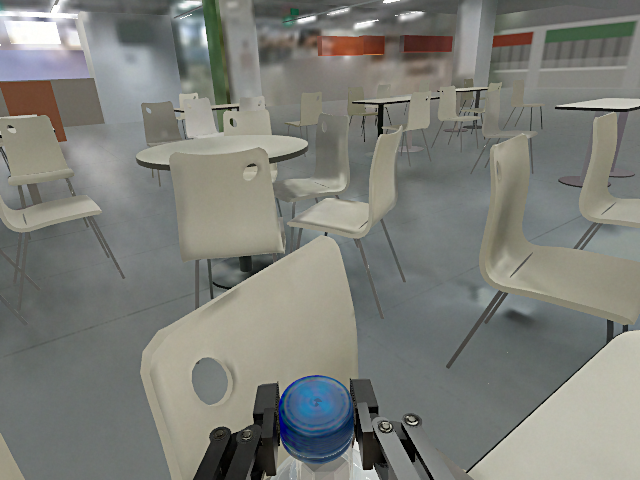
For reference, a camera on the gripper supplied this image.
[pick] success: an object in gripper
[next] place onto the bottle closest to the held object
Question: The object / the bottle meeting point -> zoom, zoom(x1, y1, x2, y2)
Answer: zoom(240, 360, 360, 480)
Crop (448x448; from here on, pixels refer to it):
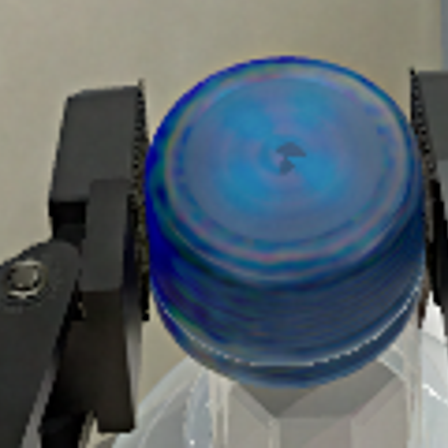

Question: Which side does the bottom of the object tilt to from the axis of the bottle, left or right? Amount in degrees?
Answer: left, 1°

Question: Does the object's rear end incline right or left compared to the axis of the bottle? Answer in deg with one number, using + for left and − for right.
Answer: -1

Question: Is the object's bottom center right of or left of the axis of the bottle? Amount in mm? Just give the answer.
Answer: left, 2.8 mm

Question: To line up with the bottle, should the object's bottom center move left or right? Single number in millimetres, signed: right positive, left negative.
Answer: 2.8

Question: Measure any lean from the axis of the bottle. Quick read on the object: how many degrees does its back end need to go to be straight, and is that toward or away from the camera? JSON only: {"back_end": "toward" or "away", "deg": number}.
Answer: {"back_end": "away", "deg": 3}

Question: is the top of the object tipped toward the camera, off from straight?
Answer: yes
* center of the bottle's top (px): [314, 330]
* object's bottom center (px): [286, 261]
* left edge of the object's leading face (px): [149, 268]
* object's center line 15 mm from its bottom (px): [283, 168]
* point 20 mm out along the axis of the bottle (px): [308, 203]
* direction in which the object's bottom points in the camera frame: [0.02, 0.89, 0.45]
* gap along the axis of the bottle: 11.0 mm
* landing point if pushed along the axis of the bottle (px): [290, 329]
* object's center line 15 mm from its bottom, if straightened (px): [281, 162]
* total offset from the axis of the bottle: 2.8 mm
